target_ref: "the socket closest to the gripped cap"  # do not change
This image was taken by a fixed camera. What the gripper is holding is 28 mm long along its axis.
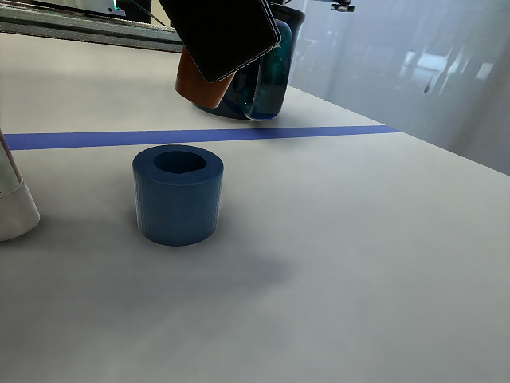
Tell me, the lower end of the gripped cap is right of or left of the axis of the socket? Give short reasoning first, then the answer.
Bottom at [196, 96], socket at [180, 161]
Gap along the axis ≈ 24.3 mm
Pushed straight in, it lands at [193, 162]
Its miss has a component of 13.5 px right
Scale that way ≈ 2.74 px/mm
Offset = 13.5 / 2.74 = 4.9 mm
Answer: right

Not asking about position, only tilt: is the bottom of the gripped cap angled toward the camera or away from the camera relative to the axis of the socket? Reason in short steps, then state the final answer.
If it were straight, the gripped cap would be seen about 77° from end-on
It's seen about 73° from end-on
Its rear end leans 77 - 73 = 4° toward the camera, so its bottom points away from the camera
Answer: away

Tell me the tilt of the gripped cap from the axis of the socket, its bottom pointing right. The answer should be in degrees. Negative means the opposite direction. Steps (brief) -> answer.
Bottom at [196, 96]
10 mm back along its center line: [207, 67]
If it were straight, that would be at [198, 63]
The difference has a component of 9.7 px right
At about 3.29 px/mm, that's 9.7 / 3.29 = 2.9 mm
Its rear end leans asin(2.9 / 10) = 17° that way, so its bottom points left
Answer: -17
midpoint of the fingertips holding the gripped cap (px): [248, 60]
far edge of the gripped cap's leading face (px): [196, 89]
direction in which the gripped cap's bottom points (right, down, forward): [-0.45, 0.75, 0.48]
